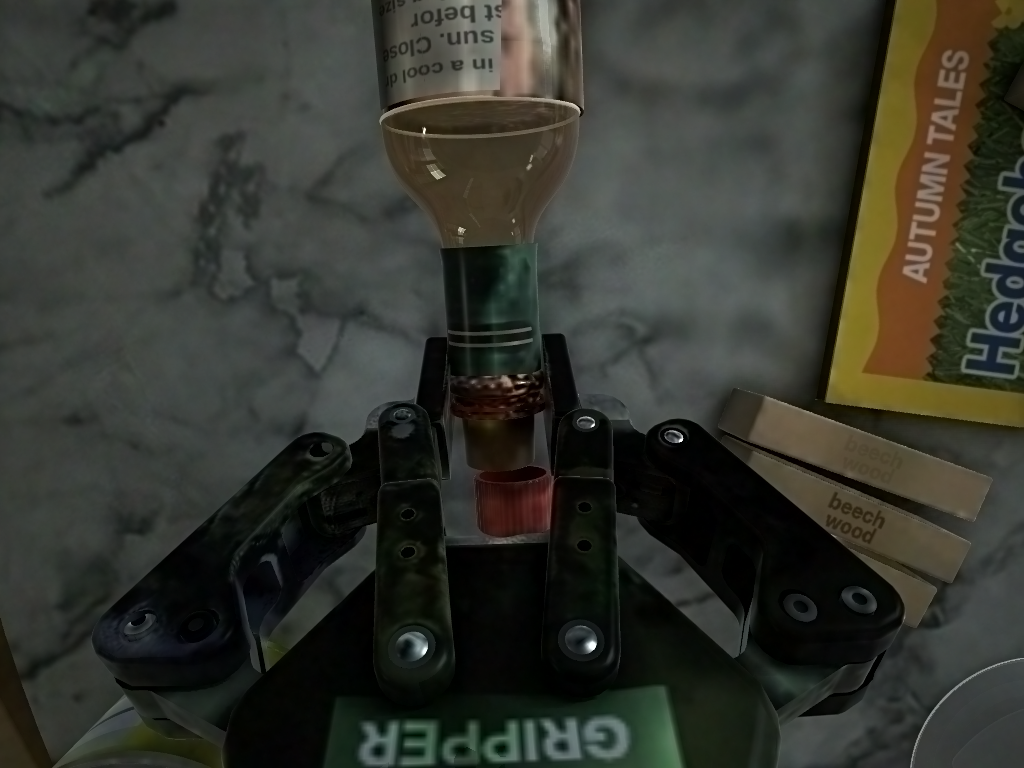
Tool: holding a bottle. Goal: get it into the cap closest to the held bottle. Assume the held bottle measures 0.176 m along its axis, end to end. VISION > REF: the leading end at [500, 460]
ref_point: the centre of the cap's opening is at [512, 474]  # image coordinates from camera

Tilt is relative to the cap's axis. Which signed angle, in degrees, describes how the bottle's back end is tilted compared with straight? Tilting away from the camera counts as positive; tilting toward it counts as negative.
-5.6°

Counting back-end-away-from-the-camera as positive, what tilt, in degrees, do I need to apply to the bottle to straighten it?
5.6 degrees

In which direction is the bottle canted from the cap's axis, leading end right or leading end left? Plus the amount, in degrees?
0.3 degrees left

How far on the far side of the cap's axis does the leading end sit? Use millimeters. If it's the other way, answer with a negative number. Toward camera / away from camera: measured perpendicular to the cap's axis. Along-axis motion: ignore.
-12

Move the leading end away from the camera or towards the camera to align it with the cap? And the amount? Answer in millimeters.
12 mm away
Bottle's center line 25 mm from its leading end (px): [495, 372]
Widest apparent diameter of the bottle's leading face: 69 px
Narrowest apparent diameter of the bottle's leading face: 22 px
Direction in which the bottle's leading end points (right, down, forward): [0.05, 0.98, 0.21]
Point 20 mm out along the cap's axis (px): [508, 407]
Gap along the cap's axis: 7 mm
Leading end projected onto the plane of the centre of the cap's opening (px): [501, 485]
